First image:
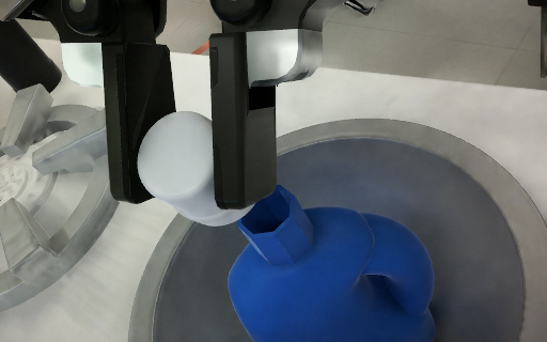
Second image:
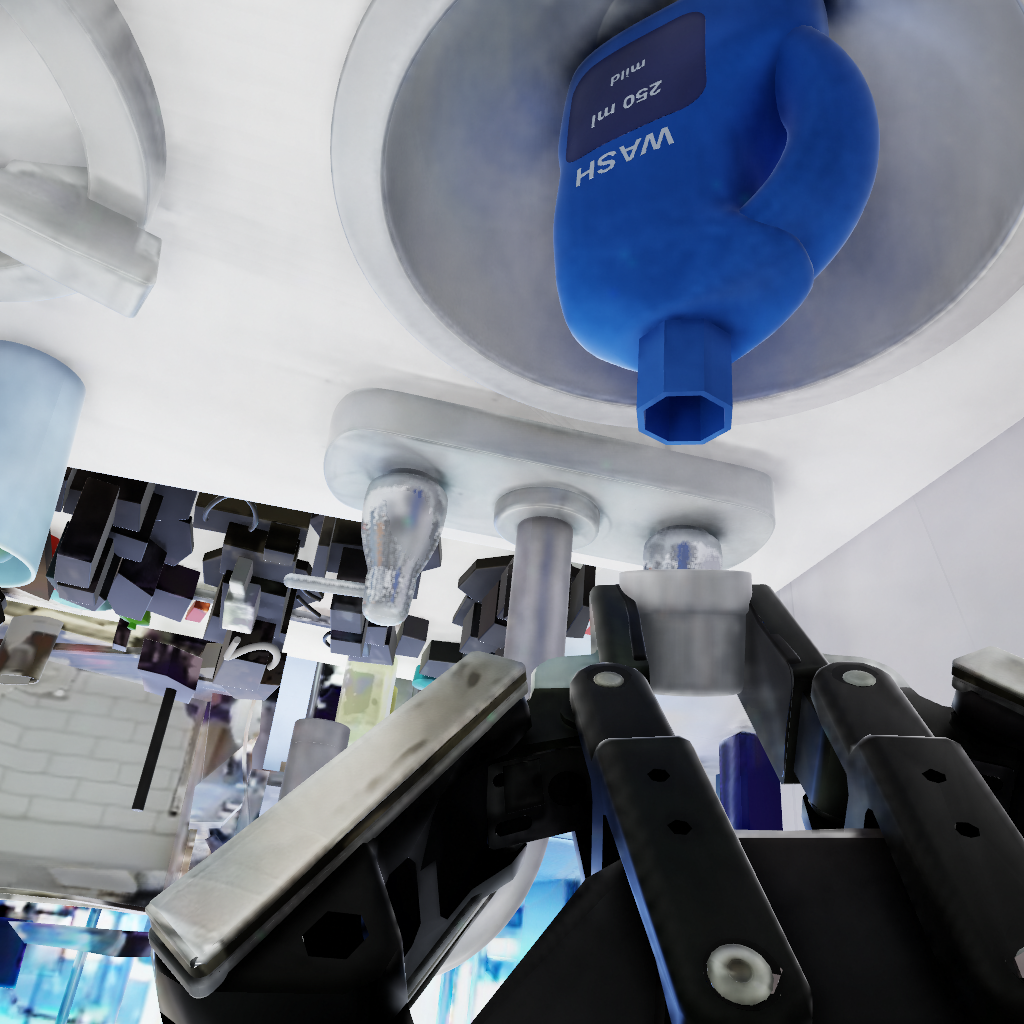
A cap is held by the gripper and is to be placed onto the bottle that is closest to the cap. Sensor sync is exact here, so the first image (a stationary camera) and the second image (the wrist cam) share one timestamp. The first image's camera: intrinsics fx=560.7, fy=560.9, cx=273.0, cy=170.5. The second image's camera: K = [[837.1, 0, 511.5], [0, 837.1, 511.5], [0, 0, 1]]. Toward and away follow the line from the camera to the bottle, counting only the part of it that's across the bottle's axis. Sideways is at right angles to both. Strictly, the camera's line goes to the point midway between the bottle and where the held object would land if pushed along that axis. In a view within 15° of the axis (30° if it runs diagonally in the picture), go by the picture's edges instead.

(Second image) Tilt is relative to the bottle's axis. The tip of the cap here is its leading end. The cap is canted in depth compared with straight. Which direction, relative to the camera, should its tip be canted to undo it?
Away from the camera
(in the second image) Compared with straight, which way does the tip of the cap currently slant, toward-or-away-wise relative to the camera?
Toward the camera
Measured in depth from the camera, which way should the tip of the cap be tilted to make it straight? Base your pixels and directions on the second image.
Away from the camera
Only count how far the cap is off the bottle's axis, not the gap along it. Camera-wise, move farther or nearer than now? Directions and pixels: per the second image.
Nearer
